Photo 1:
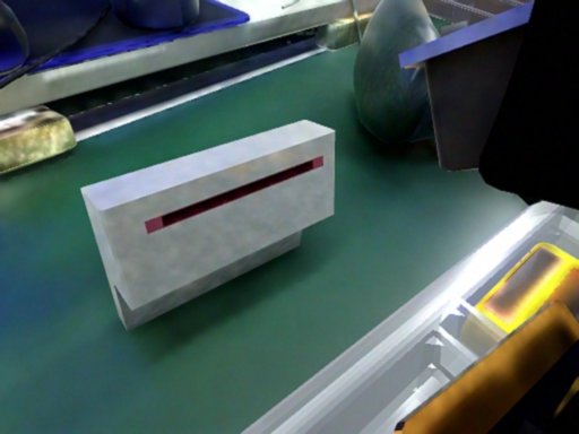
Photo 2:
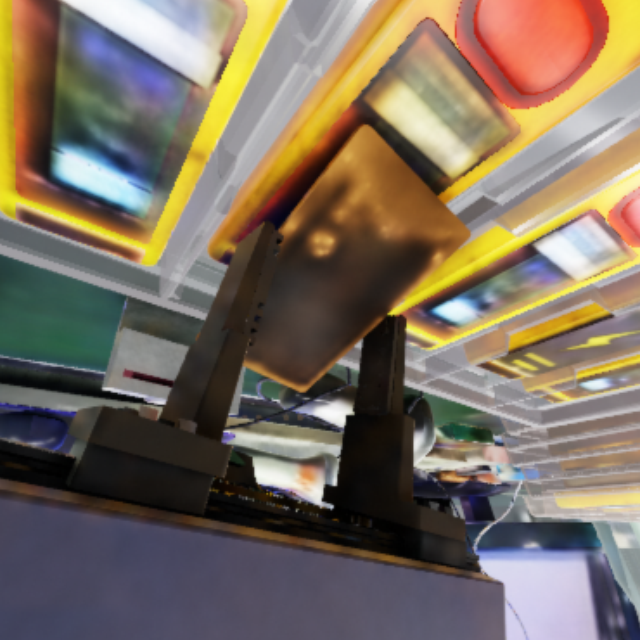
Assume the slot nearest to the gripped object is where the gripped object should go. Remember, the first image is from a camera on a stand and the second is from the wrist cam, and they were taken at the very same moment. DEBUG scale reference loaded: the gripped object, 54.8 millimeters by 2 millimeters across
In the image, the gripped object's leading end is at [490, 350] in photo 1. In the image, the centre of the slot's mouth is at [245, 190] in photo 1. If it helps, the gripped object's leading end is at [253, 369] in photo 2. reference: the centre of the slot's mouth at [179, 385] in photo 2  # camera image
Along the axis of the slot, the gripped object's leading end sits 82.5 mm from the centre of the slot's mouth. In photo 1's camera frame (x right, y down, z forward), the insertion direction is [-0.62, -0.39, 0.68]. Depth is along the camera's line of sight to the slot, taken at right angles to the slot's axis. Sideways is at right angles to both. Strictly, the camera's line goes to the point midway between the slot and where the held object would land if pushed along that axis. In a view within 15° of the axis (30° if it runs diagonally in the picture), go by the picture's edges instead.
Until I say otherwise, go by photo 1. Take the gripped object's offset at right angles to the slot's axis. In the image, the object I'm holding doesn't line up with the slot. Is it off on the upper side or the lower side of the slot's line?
lower
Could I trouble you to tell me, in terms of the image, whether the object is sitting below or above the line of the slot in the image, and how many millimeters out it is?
Below, 1 mm
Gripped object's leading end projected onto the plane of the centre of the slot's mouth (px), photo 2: [179, 384]
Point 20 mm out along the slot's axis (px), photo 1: [284, 214]
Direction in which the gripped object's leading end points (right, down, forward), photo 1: [-0.46, -0.84, 0.29]
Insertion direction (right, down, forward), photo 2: [-0.55, 0.21, 0.81]
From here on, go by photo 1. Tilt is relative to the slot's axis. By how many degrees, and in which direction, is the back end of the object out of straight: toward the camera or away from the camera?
24.3°, away from the camera
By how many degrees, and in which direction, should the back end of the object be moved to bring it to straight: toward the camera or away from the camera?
24.3°, toward the camera
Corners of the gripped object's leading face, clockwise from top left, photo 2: [194, 340], [302, 390], [303, 393], [194, 343]
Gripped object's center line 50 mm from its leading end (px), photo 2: [338, 276]
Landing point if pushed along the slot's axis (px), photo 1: [245, 192]
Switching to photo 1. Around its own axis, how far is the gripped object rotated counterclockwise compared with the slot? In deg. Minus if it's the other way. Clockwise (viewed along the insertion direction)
-7.2
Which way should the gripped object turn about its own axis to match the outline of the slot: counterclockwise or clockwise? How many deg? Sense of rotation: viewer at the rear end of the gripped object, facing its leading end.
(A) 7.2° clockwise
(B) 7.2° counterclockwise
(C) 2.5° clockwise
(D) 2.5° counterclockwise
B
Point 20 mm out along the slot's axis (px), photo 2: [192, 383]
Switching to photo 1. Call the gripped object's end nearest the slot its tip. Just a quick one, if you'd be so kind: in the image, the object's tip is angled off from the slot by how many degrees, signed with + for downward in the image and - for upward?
-27.6°
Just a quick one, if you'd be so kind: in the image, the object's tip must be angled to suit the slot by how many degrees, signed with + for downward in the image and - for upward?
+27.6°
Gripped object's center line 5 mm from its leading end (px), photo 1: [507, 376]
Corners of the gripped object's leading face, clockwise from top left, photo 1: [389, 428], [551, 300], [559, 297], [397, 427]
